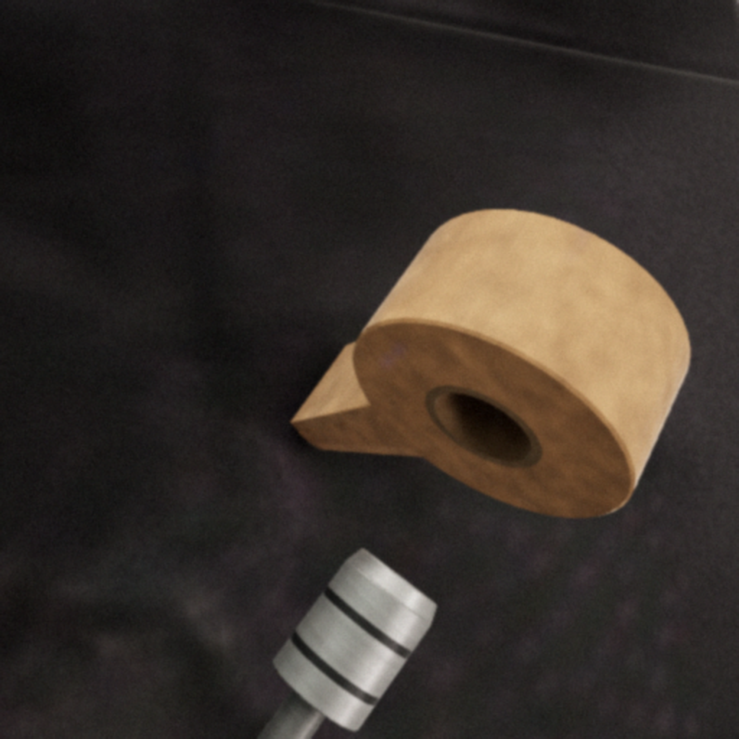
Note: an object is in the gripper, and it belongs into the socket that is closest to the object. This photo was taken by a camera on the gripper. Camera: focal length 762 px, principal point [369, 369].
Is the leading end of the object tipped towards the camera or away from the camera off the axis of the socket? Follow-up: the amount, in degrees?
14° towards
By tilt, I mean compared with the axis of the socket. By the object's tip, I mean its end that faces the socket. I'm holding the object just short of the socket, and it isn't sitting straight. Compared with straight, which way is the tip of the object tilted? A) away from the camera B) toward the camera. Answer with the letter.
B
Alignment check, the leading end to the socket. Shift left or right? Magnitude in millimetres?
1 mm left
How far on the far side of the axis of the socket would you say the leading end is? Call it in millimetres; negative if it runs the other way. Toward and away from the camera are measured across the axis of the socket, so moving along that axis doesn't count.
-2
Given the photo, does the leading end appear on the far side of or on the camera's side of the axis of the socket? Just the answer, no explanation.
Camera's side
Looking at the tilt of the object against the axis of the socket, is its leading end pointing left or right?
Right
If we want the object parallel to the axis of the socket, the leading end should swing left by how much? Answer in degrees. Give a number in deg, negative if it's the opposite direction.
5
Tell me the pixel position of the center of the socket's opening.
[481, 428]
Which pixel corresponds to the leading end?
[399, 575]
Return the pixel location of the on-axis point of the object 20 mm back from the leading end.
[329, 674]
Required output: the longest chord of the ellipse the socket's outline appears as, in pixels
109
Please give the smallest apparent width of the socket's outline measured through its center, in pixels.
47
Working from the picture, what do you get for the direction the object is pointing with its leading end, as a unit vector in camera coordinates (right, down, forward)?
[0.60, -0.78, 0.18]
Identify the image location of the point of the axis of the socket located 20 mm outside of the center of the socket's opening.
[432, 512]
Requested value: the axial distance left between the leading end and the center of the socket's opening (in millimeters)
34
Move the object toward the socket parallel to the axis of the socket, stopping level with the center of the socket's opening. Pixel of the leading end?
[486, 425]
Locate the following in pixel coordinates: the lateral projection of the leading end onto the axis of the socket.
[395, 576]
